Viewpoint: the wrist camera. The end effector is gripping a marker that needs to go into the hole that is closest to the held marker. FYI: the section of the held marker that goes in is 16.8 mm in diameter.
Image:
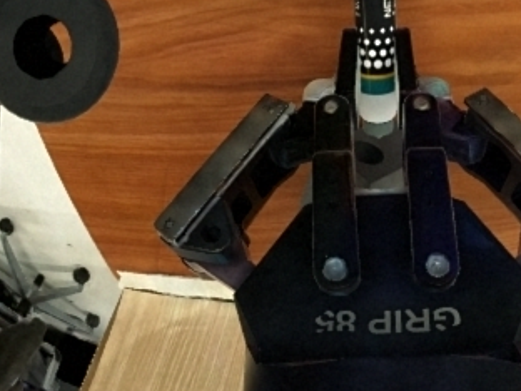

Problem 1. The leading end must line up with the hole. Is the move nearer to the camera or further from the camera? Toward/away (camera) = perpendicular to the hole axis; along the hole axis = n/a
further

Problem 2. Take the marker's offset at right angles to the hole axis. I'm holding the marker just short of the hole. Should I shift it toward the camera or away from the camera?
I should shift it away from the camera.

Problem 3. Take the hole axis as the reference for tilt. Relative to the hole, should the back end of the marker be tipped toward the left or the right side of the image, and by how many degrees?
Toward the right side, 20 degrees
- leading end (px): (378, 137)
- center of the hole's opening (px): (366, 152)
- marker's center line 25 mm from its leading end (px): (377, 85)
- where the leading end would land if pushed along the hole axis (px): (366, 167)
